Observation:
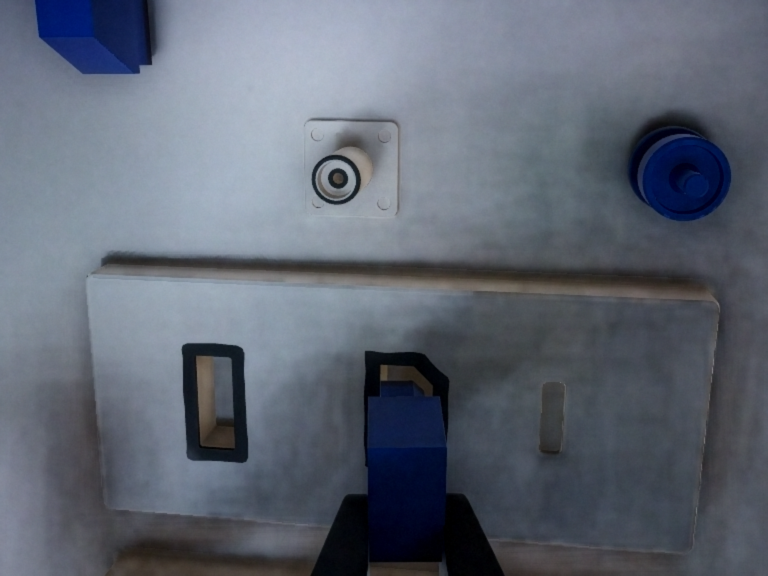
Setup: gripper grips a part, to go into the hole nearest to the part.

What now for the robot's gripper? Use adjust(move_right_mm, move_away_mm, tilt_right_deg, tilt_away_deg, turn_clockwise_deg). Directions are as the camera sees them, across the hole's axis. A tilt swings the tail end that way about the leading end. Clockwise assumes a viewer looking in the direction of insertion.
adjust(0.2, -0.2, -9, -4, 0)
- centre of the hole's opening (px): (405, 412)
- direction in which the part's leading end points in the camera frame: [-0.01, -0.35, 0.94]
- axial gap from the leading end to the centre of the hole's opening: 3.9 mm
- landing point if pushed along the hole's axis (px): (404, 412)
